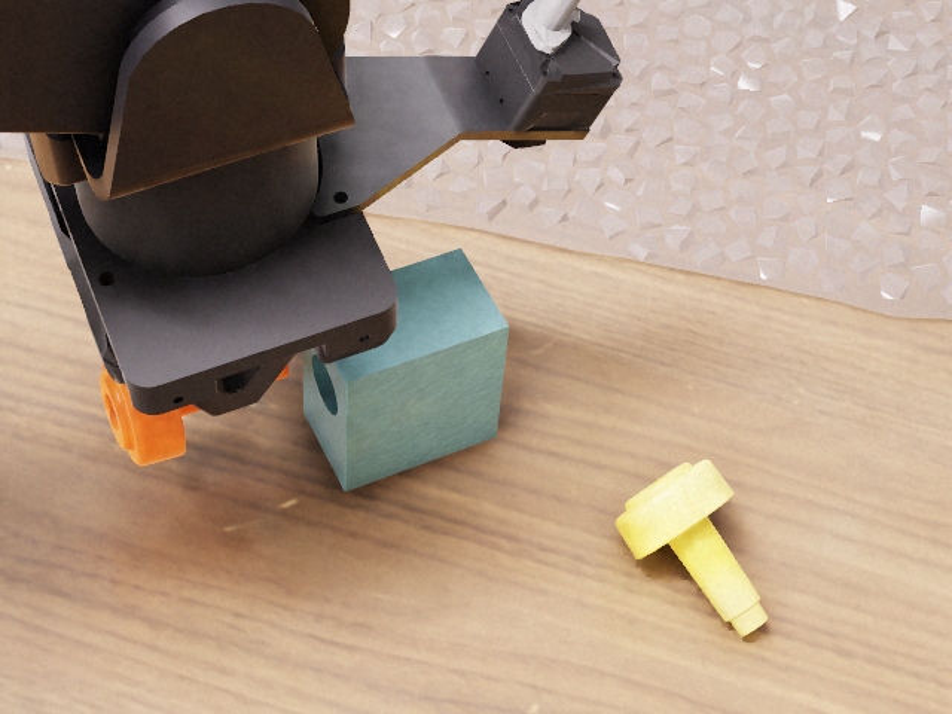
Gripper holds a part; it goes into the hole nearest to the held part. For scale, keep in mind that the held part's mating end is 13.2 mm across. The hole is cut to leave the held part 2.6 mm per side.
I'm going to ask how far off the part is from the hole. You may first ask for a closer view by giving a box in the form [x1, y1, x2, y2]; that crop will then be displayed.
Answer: [180, 200, 440, 460]
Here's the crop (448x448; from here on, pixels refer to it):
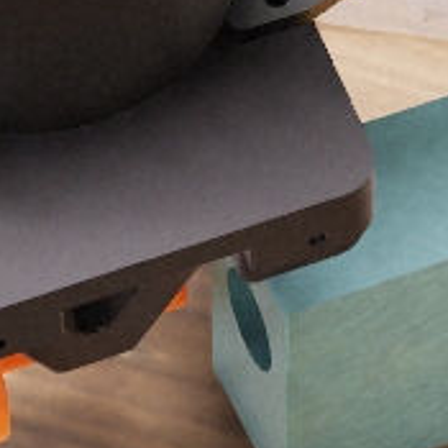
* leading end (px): (177, 277)
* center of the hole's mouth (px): (249, 319)
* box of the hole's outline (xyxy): [227, 265, 271, 372]
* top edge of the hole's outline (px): (230, 266)
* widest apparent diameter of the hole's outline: 112 px
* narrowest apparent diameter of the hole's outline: 26 px
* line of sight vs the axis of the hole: 77°
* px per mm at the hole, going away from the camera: 1.4
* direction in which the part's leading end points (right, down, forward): [0.90, -0.28, 0.32]
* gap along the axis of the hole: 9 mm
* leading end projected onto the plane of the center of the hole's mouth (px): (229, 259)
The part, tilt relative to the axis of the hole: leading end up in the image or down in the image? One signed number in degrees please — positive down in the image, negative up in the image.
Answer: 2
